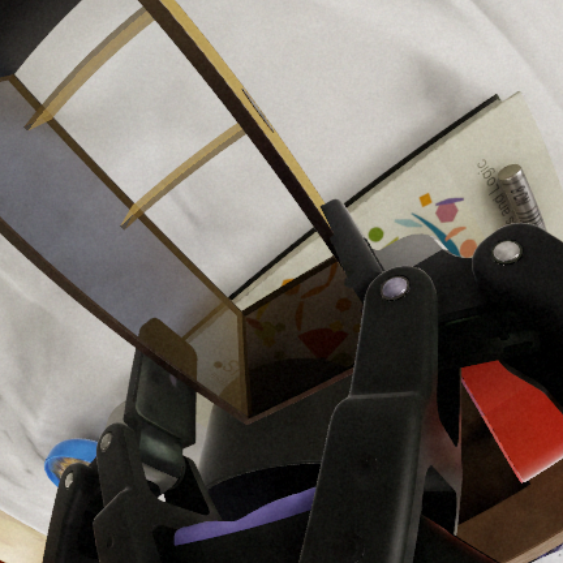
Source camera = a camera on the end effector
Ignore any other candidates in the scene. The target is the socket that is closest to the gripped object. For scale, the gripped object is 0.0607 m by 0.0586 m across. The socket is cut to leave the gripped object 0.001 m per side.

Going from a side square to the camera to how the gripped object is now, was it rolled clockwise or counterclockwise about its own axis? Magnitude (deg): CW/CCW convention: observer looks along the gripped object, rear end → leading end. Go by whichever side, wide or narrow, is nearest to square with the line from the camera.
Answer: clockwise, 19°
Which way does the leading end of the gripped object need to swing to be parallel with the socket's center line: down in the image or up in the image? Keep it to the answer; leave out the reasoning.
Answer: down
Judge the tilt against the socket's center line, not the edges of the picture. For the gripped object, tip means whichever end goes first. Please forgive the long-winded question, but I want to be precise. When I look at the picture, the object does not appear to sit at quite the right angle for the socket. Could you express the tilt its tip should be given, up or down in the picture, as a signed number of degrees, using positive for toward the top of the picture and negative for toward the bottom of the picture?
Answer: -9°
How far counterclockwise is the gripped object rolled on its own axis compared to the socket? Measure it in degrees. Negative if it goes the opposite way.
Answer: -2
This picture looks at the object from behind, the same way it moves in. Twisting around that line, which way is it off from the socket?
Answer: Clockwise.
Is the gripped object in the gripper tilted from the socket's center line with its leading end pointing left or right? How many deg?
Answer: left, 8°
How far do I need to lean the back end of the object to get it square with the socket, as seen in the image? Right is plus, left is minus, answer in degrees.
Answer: -8°
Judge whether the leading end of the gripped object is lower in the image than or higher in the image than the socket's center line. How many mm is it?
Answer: higher, 7.0 mm
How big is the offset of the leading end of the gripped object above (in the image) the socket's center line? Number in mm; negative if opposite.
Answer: +7.0
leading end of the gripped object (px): [305, 329]
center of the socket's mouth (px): [466, 471]
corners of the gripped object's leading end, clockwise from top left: [240, 317], [354, 249], [404, 346], [246, 425]
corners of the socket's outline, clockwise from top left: [411, 458], [489, 410], [531, 484], [437, 535]
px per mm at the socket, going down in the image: 1.4
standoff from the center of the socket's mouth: 146.7 mm
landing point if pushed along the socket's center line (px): [450, 468]
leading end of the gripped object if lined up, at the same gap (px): [327, 327]
